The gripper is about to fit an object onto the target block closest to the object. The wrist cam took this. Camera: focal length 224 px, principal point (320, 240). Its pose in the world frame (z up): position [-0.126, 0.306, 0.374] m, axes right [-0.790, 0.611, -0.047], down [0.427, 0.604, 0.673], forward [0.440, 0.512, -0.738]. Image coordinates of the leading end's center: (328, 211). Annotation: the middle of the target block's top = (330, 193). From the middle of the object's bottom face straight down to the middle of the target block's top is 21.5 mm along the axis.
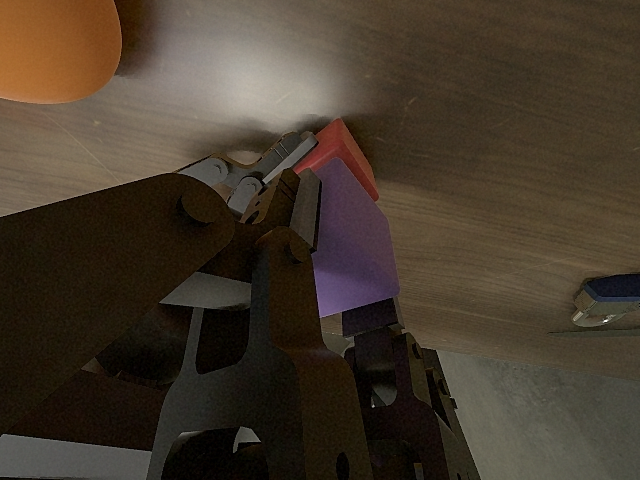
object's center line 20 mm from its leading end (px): (325, 241)
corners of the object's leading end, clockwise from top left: (268, 203), (337, 153), (389, 219), (323, 251)
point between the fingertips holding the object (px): (332, 235)
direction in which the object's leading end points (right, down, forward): [0.09, -0.71, 0.69]
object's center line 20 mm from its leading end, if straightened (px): (328, 239)
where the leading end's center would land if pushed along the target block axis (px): (329, 188)
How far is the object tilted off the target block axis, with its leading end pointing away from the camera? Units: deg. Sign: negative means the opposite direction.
-3
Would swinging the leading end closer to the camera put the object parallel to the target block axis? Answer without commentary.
no
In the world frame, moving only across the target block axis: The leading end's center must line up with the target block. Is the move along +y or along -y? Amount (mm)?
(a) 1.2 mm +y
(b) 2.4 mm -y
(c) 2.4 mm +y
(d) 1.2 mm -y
c
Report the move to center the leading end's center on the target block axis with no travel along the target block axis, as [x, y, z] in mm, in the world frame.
[1.1, 2.4, 0.0]
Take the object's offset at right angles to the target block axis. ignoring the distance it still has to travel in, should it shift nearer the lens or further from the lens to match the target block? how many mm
further from the lens, 2.6 mm
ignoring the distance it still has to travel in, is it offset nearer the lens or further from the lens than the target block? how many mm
nearer the lens, 2.6 mm
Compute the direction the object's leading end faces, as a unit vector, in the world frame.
[-0.08, -0.02, -1.00]
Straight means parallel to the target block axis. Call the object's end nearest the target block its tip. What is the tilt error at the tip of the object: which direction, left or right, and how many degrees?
Right, 3°
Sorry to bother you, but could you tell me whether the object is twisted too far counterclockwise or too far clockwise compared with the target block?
Counterclockwise
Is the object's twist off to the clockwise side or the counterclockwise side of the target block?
counterclockwise
